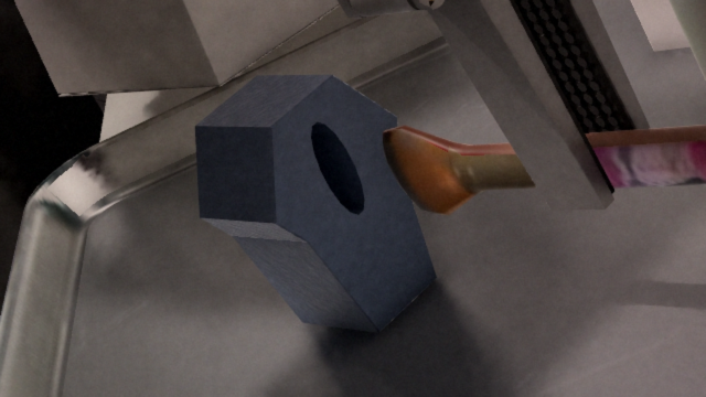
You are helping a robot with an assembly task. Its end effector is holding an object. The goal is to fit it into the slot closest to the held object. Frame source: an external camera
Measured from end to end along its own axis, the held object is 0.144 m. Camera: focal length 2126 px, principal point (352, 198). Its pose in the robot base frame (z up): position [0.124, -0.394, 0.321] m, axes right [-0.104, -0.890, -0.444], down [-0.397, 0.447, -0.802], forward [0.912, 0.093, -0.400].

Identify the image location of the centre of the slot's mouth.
(338, 168)

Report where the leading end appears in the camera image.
(396, 172)

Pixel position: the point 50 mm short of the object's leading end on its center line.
(505, 166)

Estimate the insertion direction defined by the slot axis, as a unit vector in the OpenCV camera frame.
[-0.63, -0.04, 0.77]

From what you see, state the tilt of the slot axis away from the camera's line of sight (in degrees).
38.8°

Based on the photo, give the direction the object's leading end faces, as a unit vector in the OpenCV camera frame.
[-0.61, 0.03, 0.79]

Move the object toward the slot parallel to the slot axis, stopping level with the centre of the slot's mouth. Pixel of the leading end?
(327, 169)

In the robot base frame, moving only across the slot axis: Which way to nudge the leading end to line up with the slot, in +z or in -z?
-z

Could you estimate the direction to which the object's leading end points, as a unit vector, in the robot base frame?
[0.77, 0.63, -0.06]

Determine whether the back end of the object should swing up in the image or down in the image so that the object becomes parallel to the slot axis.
Down

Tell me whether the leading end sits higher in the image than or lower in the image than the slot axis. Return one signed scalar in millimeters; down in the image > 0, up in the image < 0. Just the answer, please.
0.4

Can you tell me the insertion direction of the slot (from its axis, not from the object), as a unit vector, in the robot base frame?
[0.79, 0.62, 0.00]

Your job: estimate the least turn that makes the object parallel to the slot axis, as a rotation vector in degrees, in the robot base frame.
[2, -3, -1]

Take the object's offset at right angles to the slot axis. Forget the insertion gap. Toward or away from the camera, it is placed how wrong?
Too much toward the camera

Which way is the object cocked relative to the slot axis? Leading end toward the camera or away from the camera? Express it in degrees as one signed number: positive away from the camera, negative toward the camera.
1.3
